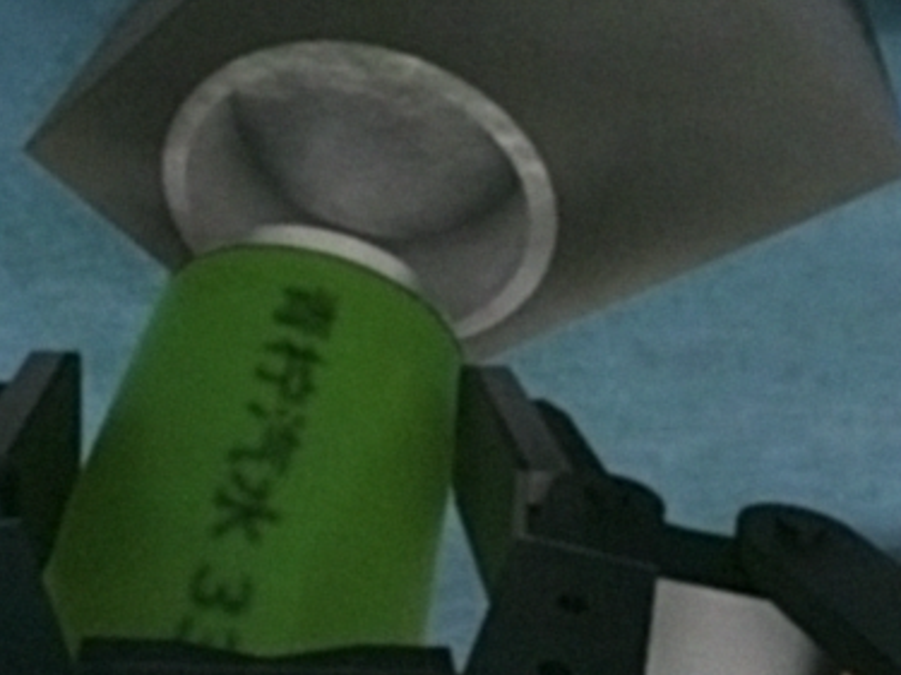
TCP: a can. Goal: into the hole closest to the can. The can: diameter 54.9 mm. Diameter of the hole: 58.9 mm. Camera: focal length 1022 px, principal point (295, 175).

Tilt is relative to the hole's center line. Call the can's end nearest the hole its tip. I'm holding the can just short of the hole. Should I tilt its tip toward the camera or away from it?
Away from the camera.
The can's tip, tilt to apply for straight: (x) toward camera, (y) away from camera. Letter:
y
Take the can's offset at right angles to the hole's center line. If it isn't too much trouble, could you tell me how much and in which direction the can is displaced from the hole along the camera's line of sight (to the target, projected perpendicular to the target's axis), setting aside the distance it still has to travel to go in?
21.0 mm away from the camera
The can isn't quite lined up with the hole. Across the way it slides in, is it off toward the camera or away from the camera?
away
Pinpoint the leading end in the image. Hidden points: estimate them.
(316, 318)
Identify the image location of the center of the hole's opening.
(351, 212)
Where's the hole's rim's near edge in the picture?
(395, 75)
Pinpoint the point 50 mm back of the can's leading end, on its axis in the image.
(237, 592)
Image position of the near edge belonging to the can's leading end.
(344, 232)
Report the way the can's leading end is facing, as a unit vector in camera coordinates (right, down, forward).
[0.24, -0.69, 0.68]
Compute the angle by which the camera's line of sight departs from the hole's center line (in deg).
43 degrees
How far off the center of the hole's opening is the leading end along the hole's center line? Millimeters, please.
6.5 mm
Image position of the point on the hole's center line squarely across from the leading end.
(343, 238)
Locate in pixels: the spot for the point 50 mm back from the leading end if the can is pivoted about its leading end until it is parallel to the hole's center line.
(234, 576)
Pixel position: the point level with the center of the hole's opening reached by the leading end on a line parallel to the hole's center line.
(325, 292)
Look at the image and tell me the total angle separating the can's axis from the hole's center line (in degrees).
5 degrees
